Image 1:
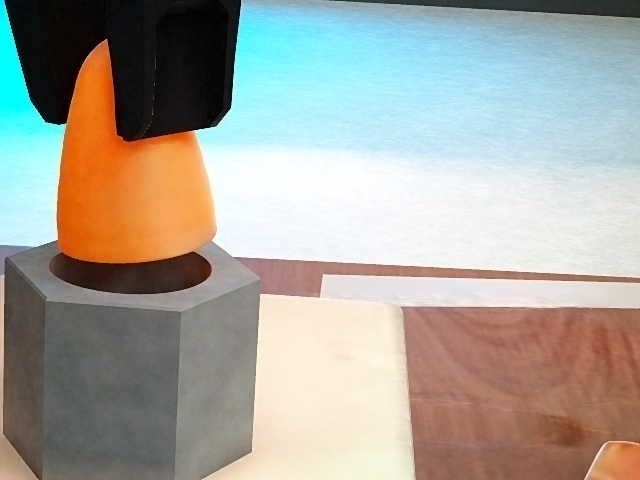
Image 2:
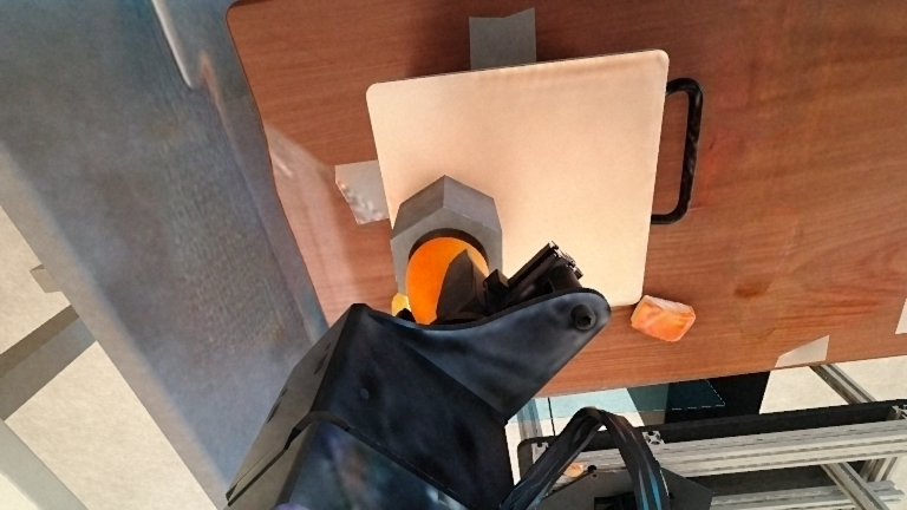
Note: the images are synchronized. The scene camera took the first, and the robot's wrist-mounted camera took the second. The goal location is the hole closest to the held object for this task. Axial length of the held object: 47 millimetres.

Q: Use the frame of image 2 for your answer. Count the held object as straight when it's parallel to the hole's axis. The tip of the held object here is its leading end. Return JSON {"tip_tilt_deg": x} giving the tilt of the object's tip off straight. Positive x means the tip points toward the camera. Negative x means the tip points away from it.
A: {"tip_tilt_deg": -7}
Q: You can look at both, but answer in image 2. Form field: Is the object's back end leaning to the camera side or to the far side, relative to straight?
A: The back end leans 7° to the camera side.
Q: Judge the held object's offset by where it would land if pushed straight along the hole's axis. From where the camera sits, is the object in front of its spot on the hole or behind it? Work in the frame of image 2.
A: behind
